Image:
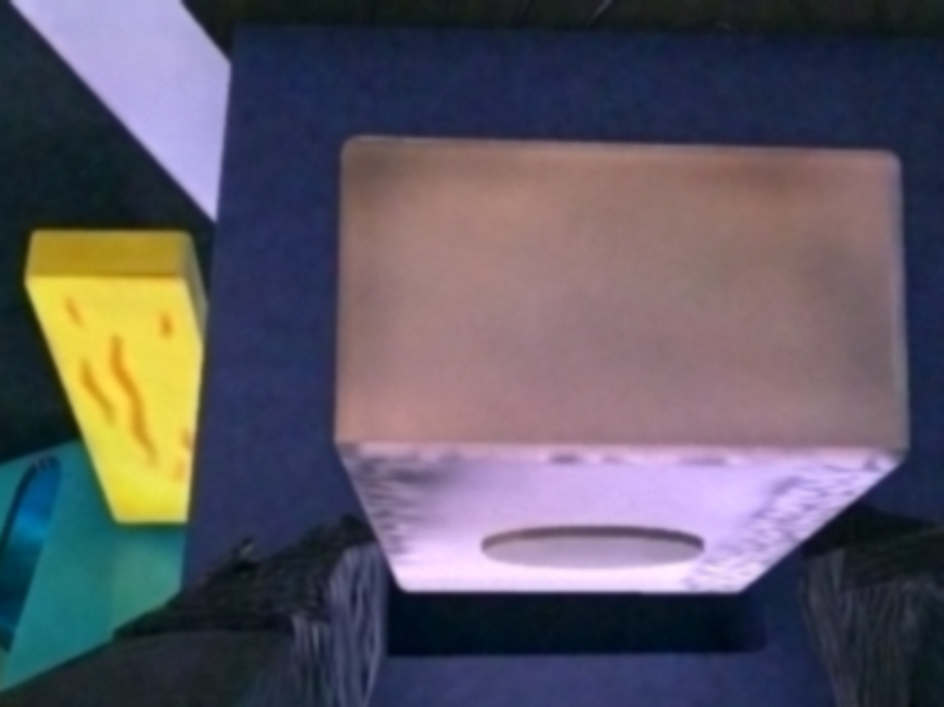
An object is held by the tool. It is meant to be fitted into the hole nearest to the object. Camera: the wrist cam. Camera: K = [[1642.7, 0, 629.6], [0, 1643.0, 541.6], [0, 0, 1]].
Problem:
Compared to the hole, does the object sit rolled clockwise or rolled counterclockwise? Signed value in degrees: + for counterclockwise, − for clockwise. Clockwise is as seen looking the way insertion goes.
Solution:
-1
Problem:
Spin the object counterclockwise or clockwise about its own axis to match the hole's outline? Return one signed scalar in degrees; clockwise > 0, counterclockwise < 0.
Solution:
-1
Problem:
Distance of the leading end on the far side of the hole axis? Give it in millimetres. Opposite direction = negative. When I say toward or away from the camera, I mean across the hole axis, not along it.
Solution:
+2.6
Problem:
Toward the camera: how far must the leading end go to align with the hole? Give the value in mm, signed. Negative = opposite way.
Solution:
+2.6
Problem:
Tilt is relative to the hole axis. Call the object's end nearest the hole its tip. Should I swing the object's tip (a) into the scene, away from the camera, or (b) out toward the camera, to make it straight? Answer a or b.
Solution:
b
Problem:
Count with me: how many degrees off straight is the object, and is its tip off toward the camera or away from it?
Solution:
21 degrees, away from the camera.
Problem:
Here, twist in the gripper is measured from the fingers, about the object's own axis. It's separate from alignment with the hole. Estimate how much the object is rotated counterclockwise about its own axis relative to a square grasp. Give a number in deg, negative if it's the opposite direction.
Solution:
-1
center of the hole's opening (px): [568, 545]
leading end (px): [572, 494]
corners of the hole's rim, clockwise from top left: [377, 444], [747, 444], [768, 652], [371, 657]
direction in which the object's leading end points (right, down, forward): [-0.08, 0.15, 0.99]
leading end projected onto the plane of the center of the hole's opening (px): [569, 524]
